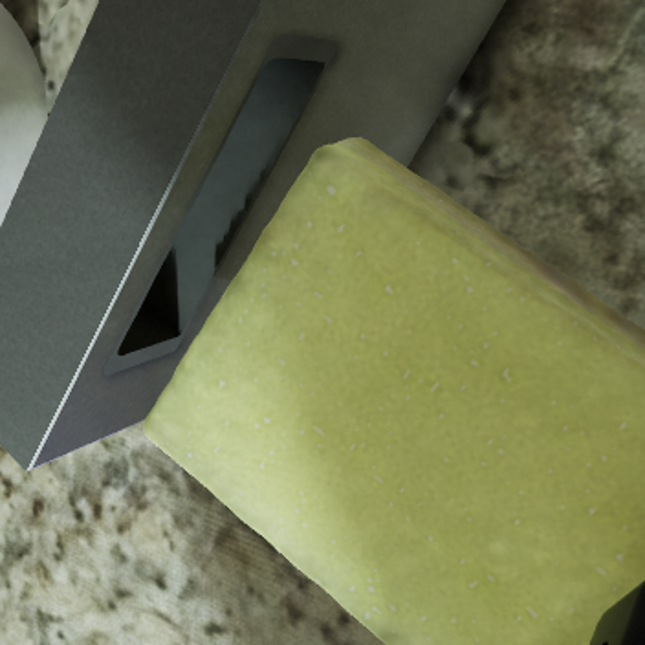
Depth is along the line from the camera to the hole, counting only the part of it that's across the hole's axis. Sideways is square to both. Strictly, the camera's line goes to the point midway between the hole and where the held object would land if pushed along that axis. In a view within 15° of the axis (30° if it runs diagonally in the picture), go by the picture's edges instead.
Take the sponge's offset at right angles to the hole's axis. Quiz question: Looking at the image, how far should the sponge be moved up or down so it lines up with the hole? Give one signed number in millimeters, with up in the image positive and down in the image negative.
+8 mm
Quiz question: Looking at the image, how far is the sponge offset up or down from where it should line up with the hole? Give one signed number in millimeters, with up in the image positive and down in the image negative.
-8 mm
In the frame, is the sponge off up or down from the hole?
down
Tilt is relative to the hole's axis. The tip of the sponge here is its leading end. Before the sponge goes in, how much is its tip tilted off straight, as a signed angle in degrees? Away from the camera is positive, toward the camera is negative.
-9°
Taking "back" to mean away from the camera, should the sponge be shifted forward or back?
back
